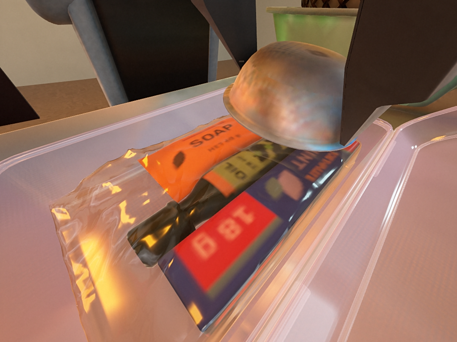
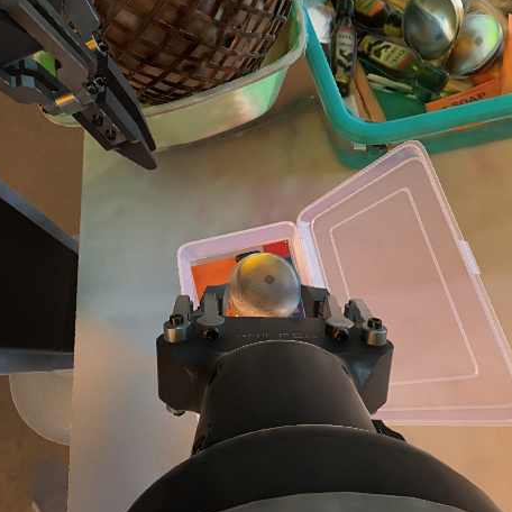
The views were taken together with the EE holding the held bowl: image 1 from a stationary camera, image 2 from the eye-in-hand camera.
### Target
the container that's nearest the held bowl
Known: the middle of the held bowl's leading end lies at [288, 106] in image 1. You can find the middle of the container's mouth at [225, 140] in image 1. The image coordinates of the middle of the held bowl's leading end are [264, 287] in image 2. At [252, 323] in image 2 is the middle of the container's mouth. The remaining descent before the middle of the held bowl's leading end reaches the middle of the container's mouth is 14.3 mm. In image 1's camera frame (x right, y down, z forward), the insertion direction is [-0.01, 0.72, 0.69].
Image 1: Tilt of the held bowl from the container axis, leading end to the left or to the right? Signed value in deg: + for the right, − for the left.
-8
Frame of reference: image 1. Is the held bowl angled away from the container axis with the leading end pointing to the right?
no
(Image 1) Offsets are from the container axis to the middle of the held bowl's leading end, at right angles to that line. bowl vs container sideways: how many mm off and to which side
26.2 mm, right
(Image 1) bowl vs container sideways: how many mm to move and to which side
26.2 mm, left
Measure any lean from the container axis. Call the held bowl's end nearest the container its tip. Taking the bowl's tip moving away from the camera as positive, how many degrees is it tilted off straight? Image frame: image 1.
3°
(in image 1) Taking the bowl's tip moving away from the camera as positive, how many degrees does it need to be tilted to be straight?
-3°
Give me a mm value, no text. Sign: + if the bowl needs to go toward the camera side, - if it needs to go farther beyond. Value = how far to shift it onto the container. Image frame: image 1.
9.8
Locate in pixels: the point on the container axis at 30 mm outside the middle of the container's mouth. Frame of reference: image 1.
[225, 68]
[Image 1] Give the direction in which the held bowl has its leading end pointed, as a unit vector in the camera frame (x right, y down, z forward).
[-0.14, 0.66, 0.74]
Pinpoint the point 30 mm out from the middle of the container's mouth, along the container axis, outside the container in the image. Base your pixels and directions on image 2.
[247, 318]
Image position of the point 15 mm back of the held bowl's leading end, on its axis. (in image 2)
[265, 281]
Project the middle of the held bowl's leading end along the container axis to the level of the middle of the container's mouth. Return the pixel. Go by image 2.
[265, 291]
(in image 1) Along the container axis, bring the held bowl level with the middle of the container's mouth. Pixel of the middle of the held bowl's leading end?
[281, 135]
